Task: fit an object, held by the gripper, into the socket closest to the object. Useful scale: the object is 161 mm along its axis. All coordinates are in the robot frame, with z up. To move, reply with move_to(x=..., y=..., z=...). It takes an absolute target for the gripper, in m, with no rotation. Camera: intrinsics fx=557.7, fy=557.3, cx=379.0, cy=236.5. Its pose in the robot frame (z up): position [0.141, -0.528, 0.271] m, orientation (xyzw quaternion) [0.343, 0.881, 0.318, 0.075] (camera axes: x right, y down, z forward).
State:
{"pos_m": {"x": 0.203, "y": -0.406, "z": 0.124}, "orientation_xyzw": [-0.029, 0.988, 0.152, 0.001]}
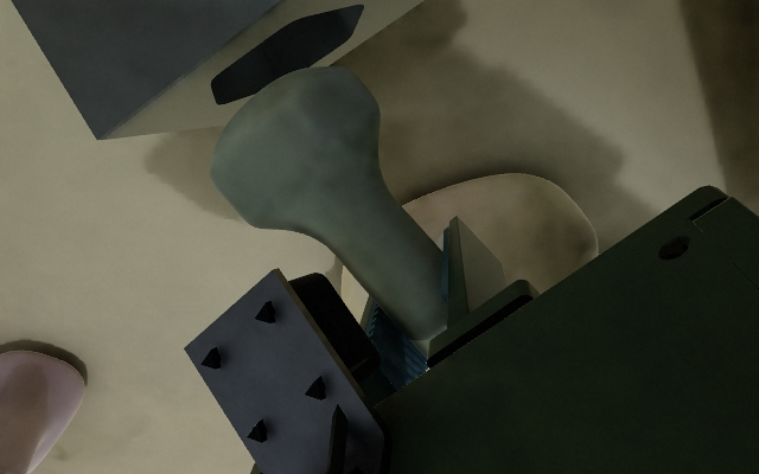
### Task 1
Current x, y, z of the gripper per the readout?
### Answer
{"x": 0.203, "y": -0.406, "z": 0.124}
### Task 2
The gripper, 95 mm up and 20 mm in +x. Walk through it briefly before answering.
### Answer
Now at {"x": 0.203, "y": -0.406, "z": 0.124}
Move by {"x": 0.020, "y": 0.000, "z": 0.095}
x: 0.203 + 0.020 = 0.223
y: -0.406 + 0.000 = -0.406
z: 0.124 + 0.095 = 0.219
Answer: move_to(x=0.223, y=-0.406, z=0.219)
